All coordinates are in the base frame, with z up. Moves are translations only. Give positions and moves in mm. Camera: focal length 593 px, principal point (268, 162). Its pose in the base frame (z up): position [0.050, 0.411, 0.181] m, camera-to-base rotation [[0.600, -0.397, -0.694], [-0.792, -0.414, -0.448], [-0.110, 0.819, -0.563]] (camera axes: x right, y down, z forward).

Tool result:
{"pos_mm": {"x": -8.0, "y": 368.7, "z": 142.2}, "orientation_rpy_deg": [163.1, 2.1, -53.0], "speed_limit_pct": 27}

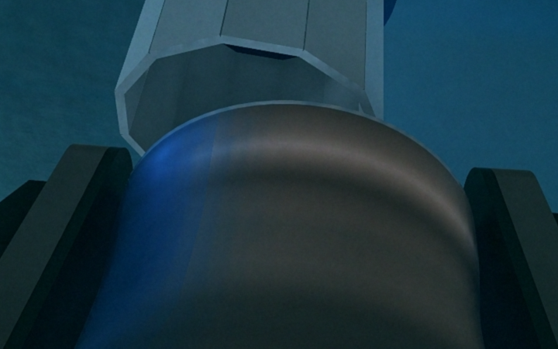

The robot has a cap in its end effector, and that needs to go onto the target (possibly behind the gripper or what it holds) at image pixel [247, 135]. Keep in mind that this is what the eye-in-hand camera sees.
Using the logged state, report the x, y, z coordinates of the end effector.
{"x": -8.0, "y": 368.7, "z": 142.2}
